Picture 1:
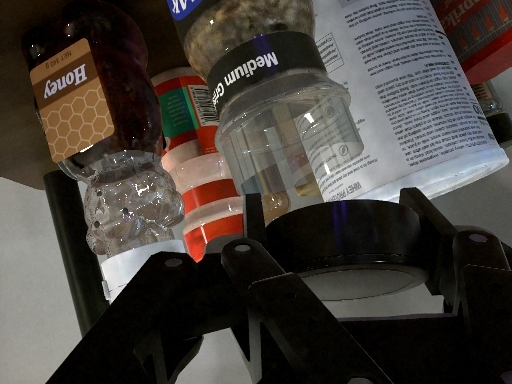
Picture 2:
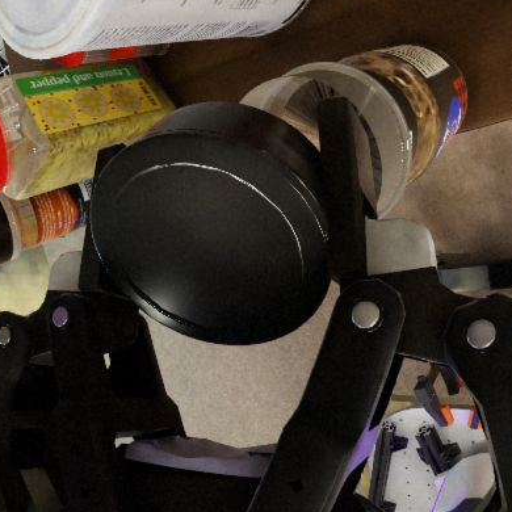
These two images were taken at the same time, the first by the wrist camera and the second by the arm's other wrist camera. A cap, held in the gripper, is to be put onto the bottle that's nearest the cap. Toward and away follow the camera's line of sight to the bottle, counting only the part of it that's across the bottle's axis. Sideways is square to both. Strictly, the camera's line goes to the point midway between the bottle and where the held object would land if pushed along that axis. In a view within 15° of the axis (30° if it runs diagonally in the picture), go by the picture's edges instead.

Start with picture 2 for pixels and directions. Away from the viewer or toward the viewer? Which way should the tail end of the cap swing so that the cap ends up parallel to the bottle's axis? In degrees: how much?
10.9° away
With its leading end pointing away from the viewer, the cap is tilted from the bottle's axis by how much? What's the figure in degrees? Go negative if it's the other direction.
10.9
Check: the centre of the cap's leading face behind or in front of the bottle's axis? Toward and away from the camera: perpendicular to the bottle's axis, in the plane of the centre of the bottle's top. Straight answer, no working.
behind
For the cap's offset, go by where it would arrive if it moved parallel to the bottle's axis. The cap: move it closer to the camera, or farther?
Closer
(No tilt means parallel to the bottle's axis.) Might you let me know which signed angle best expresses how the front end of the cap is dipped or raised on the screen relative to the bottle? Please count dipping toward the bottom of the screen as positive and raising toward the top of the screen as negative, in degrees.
-17.0°
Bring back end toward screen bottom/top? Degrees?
Toward screen top, 17.0°
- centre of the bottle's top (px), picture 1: x=284, y=128
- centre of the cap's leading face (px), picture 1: x=338, y=230
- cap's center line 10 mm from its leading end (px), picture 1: x=342, y=258
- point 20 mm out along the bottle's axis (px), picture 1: x=303, y=178
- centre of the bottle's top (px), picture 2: x=324, y=151
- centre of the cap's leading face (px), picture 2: x=229, y=208
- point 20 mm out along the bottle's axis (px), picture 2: x=291, y=169
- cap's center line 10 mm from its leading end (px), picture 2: x=215, y=231
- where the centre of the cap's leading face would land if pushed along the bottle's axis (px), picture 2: x=312, y=162
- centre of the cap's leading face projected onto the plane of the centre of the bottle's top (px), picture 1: x=297, y=121
